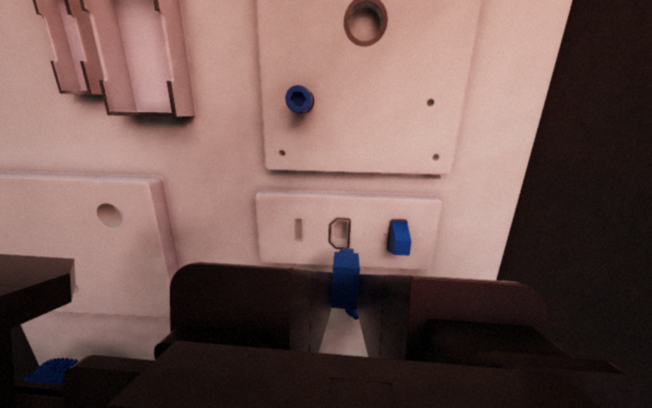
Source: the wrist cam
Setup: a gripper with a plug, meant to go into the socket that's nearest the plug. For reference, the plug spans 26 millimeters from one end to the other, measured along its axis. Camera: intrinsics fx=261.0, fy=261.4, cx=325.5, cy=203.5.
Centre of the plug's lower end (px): x=345, y=262
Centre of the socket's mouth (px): x=339, y=233
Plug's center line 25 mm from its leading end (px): x=345, y=287
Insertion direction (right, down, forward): [0.06, -0.33, 0.94]
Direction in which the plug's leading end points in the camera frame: [0.08, -0.25, 0.97]
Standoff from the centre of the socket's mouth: 29 mm
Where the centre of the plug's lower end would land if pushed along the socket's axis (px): x=344, y=238
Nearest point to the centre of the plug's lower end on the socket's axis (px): x=338, y=256
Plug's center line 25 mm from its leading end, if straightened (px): x=346, y=291
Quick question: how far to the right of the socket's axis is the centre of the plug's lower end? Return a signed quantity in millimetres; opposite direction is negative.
4
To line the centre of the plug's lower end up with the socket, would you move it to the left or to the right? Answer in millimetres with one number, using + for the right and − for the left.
-4
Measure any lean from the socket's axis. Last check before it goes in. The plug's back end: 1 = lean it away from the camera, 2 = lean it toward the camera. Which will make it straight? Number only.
1
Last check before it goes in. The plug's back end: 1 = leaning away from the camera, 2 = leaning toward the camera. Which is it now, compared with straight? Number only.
2
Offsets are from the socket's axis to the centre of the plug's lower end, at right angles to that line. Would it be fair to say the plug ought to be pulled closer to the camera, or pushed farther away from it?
pulled
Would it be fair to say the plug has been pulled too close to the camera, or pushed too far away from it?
pushed
